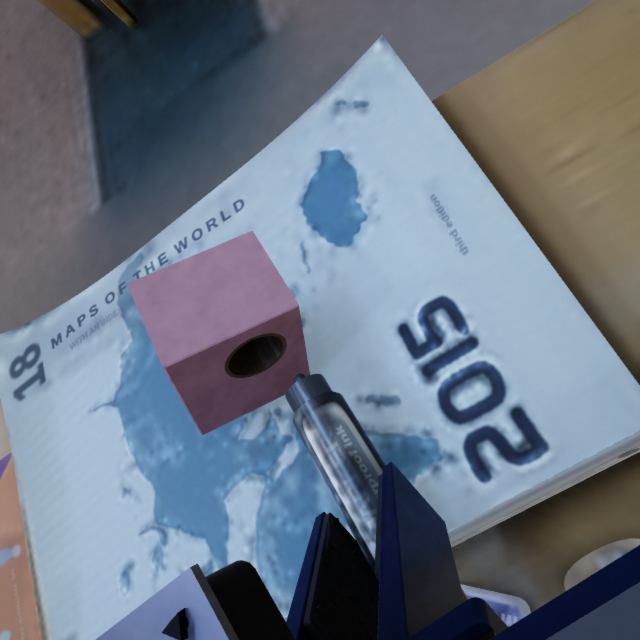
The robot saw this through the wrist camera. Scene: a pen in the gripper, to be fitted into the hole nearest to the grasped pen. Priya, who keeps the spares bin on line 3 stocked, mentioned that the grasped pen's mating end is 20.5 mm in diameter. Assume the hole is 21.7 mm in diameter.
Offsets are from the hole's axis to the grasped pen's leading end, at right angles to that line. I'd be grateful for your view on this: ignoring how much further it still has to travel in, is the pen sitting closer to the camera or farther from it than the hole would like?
farther

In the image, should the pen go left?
Yes

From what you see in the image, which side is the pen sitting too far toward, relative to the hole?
The right

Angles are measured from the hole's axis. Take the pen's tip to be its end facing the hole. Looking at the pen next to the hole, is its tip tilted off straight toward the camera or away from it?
Its tip is tilted off toward the camera.

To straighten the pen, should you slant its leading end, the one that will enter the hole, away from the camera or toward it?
away

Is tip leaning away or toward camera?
toward
